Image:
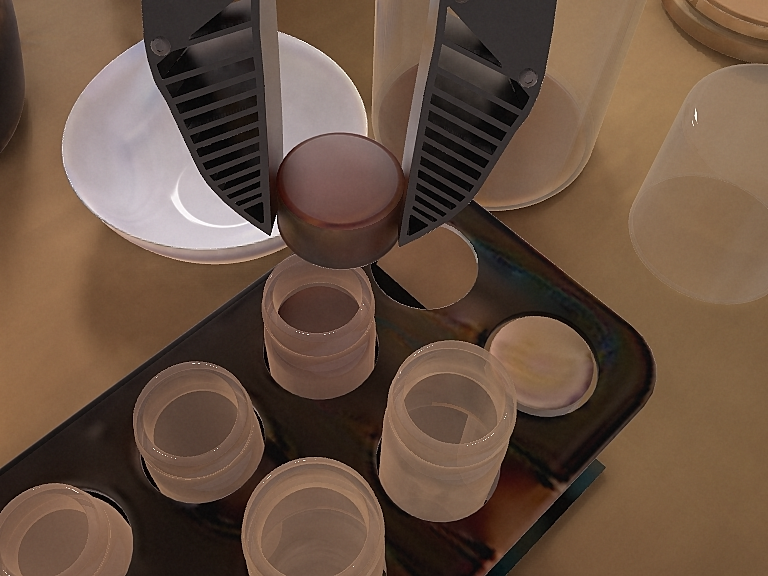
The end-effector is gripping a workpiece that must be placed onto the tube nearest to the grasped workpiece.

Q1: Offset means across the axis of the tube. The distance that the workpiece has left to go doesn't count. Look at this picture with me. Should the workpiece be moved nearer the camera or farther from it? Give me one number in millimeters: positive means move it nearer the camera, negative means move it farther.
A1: +17.3 mm
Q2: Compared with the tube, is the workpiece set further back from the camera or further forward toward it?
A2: Further back
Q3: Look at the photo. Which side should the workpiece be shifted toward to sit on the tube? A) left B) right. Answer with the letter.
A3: A
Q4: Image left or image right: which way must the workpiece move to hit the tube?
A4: Image left
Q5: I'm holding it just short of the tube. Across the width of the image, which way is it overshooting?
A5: To the right.
